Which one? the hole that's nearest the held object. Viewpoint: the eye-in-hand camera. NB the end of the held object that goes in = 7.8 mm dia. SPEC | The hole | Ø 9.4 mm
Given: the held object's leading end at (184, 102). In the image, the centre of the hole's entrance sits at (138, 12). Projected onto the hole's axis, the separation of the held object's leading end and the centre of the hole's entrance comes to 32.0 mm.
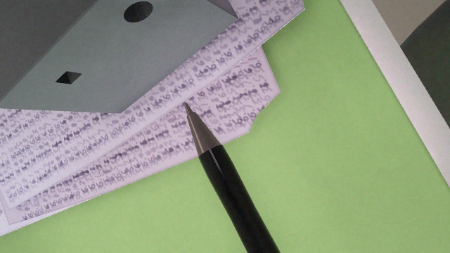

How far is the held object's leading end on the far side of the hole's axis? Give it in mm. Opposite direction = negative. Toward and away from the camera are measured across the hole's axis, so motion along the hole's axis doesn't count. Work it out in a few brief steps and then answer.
Leading end at (184, 102), hole at (138, 12)
Gap along the axis ≈ 32.0 mm
Pushed straight in, it lands at (140, 15)
Its miss has a component of 4.2 px further from the camera
Scale that way ≈ 1.96 px/mm
Offset = 4.2 / 1.96 = 2.1 mm
Final answer: 2.1

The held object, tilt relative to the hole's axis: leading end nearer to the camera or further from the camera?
Nearer

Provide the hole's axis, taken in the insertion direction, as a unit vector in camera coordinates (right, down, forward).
[-0.45, -0.86, 0.23]
